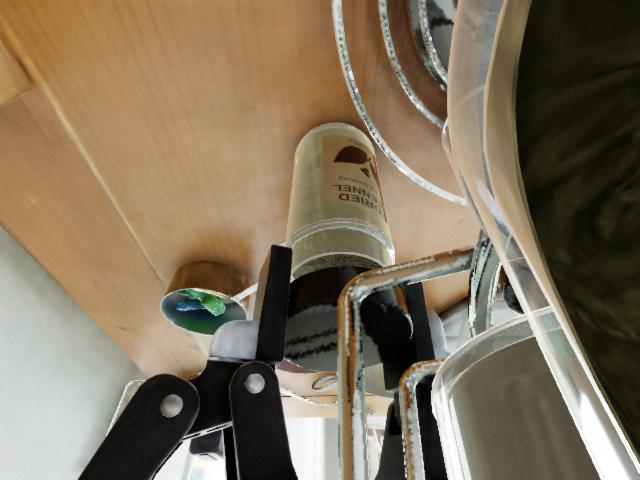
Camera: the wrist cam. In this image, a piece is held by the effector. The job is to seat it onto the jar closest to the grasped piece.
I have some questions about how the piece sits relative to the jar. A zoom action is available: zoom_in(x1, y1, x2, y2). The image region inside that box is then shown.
zoom_in(240, 230, 420, 410)
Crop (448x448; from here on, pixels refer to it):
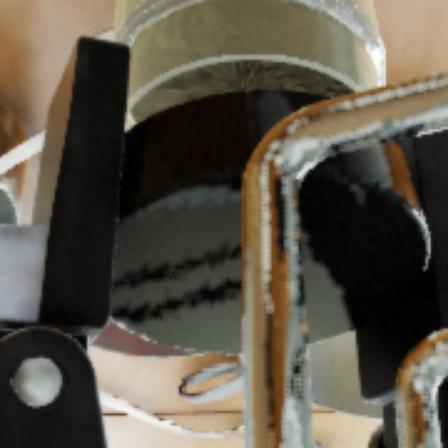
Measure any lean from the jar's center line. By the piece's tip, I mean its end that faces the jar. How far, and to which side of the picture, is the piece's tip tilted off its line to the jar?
3.5° to the left
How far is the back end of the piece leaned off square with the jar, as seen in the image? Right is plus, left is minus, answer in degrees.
3.5°
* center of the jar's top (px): (248, 147)
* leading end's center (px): (248, 196)
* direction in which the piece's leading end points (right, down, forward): [-0.05, -0.69, 0.73]
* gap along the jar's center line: 8.3 mm
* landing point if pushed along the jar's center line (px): (246, 148)
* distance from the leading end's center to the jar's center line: 0.4 mm
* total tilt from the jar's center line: 3.7°
